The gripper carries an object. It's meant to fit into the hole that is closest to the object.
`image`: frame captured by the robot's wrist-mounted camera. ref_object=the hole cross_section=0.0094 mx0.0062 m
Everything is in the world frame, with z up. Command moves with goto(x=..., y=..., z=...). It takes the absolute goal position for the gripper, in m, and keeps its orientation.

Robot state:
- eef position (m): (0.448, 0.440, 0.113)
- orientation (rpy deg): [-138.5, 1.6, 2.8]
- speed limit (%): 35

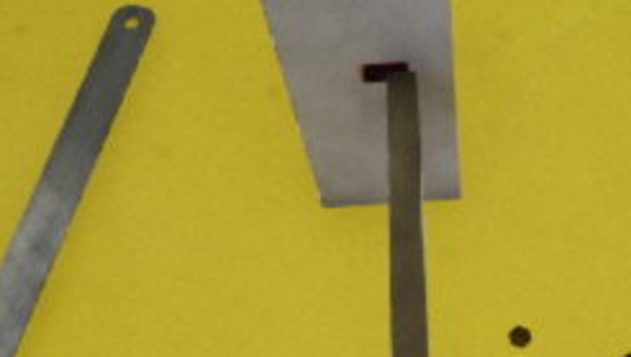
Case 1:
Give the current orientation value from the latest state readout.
[-138.5, 1.6, 2.8]

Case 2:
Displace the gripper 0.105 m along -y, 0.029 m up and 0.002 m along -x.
goto(x=0.446, y=0.335, z=0.142)
